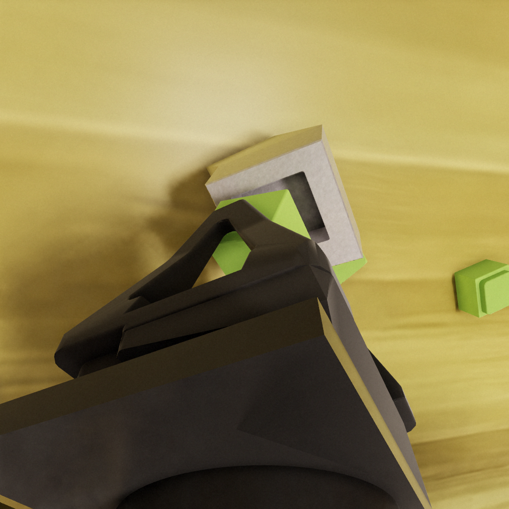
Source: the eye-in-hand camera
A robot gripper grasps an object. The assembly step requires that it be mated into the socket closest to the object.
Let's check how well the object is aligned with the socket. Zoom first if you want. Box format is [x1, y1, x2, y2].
[150, 100, 380, 330]
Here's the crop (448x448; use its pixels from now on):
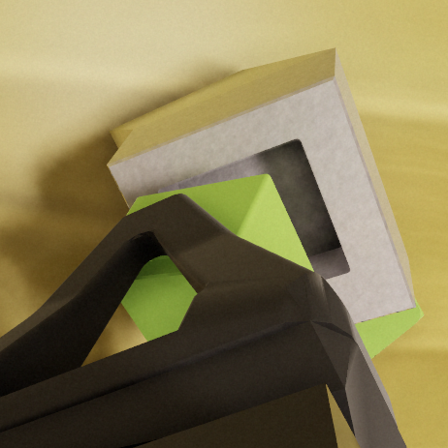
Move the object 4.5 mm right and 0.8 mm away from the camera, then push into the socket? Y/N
No. Swing the object's rear end 8° right and 18° towards the camera, pivoting on its leading end. Roll it 2° counterclockwise, as seen from its rear end. Then make that move, and push it straight in.
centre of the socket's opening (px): [254, 231]
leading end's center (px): [230, 244]
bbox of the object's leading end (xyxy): [136, 172, 324, 302]
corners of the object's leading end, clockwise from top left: [136, 196], [269, 172], [324, 292], [199, 302]
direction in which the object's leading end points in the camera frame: [0.34, -0.70, 0.63]
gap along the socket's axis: 10.7 mm
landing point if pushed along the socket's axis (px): [236, 223]
